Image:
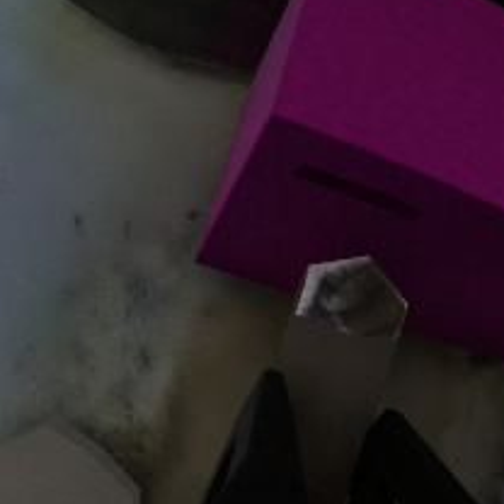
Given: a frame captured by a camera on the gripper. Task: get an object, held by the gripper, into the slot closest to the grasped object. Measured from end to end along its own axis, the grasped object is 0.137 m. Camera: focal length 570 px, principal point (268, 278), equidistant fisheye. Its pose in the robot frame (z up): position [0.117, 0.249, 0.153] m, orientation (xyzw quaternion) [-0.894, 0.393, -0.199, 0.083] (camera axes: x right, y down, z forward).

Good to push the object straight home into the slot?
Not yet. Swing the object's rear end 7° right and 11° closer to the camera, pivoting on its leading end. Shift the object 3.4 mm left and 15.8 mm closer to the camera. Then push it straight in.
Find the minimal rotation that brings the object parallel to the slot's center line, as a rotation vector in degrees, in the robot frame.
[-6, 12, 2]
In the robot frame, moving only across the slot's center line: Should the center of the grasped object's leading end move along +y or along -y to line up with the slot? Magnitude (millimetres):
8.0 mm +y
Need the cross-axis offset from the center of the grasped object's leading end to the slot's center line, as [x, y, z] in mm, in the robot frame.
[-4.0, 8.0, 13.4]
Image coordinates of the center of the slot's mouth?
(361, 192)
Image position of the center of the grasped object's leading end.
(367, 255)
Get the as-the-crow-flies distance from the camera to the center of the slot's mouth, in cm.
11.3 cm
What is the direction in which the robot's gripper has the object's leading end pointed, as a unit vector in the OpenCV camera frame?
[0.31, -0.93, 0.17]
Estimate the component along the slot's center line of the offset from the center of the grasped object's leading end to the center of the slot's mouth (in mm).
5.8
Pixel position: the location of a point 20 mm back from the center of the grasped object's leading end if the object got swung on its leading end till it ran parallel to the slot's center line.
(352, 343)
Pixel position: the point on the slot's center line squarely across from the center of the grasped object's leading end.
(357, 217)
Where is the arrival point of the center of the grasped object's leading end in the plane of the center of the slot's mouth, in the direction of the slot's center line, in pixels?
(371, 232)
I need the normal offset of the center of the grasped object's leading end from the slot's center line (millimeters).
16.1
